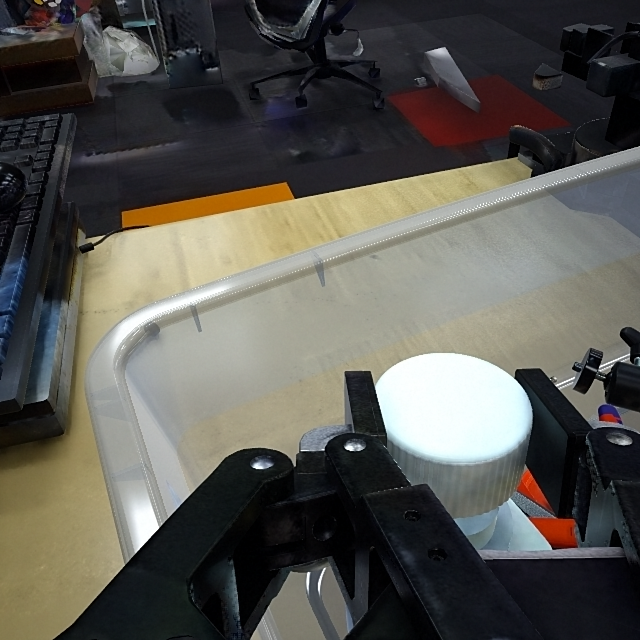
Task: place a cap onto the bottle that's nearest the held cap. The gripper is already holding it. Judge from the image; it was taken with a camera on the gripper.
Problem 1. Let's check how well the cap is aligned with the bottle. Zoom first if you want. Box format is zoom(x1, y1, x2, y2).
zoom(330, 360, 580, 610)
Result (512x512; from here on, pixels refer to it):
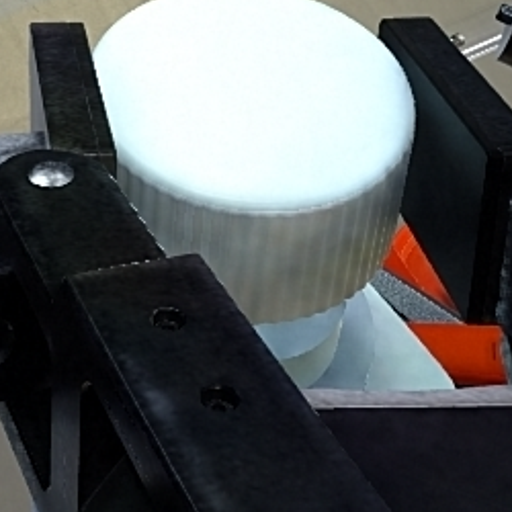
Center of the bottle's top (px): (249, 273)
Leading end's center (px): (235, 195)
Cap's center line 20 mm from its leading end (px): (246, 85)
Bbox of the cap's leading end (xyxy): [81, 88, 394, 326]
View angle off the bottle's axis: 35°
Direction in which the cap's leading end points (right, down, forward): [0.05, 0.81, 0.59]
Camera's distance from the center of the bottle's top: 19.5 cm
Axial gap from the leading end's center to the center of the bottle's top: 22.8 mm
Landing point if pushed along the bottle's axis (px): (223, 293)
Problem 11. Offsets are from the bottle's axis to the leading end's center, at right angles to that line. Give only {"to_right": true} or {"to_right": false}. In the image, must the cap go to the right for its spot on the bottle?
{"to_right": true}
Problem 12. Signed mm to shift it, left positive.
-3.2 mm
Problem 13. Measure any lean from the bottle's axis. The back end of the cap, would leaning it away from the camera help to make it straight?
No
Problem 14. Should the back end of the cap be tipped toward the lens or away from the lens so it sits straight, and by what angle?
Toward the lens, 4°
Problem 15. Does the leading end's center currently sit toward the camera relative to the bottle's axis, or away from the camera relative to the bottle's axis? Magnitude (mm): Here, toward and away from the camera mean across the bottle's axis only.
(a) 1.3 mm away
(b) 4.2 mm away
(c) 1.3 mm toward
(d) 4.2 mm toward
d
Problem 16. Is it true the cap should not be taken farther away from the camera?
No
